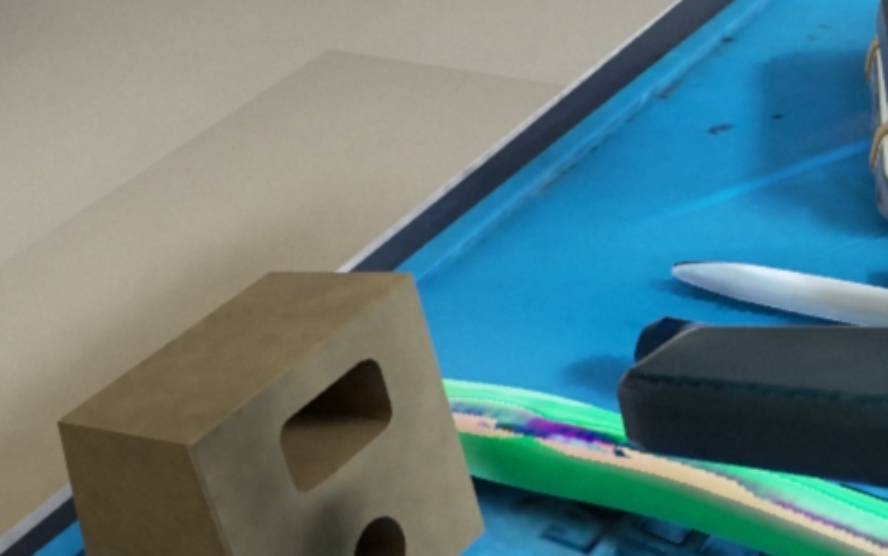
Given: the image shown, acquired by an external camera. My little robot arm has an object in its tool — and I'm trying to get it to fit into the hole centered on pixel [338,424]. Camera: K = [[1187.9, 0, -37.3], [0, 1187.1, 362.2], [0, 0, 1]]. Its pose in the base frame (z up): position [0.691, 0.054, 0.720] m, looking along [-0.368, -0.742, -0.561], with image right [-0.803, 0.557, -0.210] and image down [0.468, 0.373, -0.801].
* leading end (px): [633, 394]
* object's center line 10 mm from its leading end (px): [755, 399]
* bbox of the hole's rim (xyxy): [280, 358, 391, 492]
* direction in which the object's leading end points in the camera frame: [-0.64, -0.02, 0.76]
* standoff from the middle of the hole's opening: 33.3 mm
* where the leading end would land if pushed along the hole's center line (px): [347, 368]
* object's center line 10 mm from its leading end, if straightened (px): [749, 405]
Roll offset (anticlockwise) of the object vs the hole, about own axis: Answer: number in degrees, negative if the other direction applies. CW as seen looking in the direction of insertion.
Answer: -5.4
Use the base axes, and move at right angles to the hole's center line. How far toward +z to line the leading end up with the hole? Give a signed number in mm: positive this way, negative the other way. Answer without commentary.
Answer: -4.9
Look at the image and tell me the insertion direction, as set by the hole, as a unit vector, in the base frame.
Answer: [0.09, -0.95, -0.30]
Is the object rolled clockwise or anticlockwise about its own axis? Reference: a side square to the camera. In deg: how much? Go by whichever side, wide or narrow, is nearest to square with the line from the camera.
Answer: 25.8° anticlockwise
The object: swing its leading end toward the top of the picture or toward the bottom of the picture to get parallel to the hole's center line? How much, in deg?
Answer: 3.4° up
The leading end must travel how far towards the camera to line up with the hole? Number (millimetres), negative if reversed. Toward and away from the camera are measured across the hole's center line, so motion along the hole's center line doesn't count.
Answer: 0.6
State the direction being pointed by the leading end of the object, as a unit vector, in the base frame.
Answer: [0.23, -0.93, -0.28]
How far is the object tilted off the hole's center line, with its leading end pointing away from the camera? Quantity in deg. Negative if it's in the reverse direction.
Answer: -7.0
